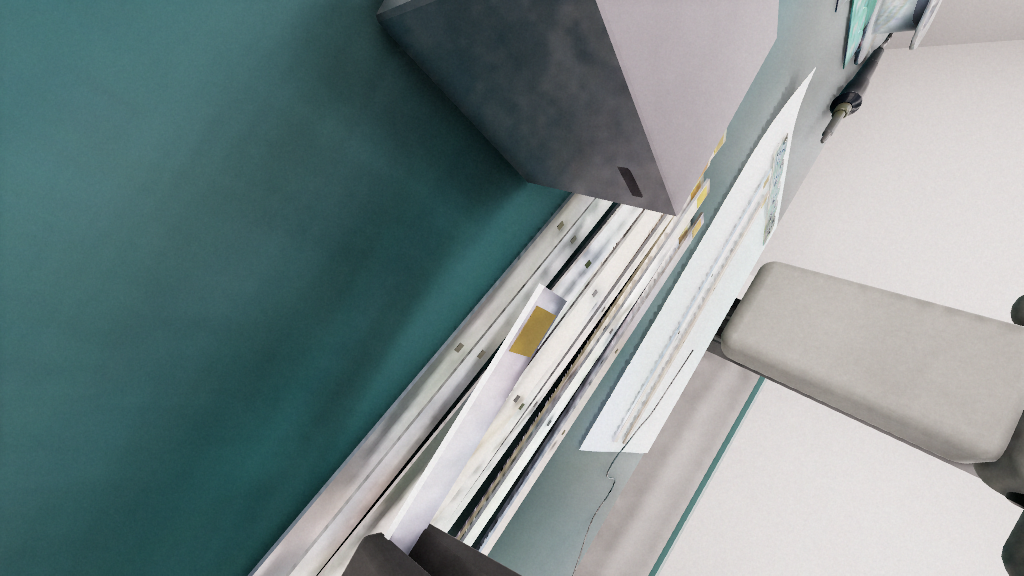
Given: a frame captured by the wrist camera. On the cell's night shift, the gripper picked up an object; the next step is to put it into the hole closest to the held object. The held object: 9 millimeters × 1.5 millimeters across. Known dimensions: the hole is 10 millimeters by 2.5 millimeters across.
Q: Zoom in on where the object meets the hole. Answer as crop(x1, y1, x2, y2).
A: crop(380, 30, 820, 470)
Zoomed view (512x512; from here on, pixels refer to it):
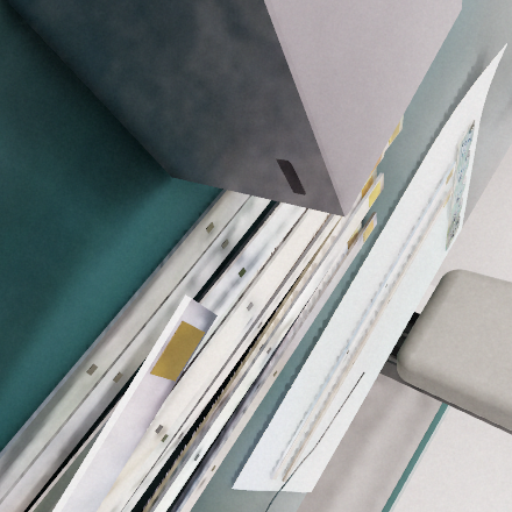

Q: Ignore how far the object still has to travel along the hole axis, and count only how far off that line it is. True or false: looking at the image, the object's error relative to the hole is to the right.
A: False

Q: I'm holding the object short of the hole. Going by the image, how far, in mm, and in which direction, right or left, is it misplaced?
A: 2.6 mm, left

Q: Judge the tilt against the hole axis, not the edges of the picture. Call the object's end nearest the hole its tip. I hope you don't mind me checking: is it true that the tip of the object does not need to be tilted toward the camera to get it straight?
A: Yes

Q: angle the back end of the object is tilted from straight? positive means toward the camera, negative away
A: -2°

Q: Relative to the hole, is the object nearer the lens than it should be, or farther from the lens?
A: Nearer

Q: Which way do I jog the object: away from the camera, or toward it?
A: away

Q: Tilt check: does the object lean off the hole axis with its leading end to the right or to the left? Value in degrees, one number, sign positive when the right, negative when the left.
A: 3

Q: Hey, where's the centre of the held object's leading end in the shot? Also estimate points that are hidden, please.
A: [202, 305]

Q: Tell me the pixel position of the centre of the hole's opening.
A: [292, 178]

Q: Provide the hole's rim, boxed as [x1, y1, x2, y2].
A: [275, 158, 307, 195]

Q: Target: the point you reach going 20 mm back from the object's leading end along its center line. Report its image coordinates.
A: [137, 411]

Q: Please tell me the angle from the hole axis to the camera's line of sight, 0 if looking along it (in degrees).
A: 66

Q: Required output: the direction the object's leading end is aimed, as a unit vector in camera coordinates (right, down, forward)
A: [0.52, -0.85, -0.03]

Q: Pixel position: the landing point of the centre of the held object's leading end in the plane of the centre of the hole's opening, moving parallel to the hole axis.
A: [280, 166]
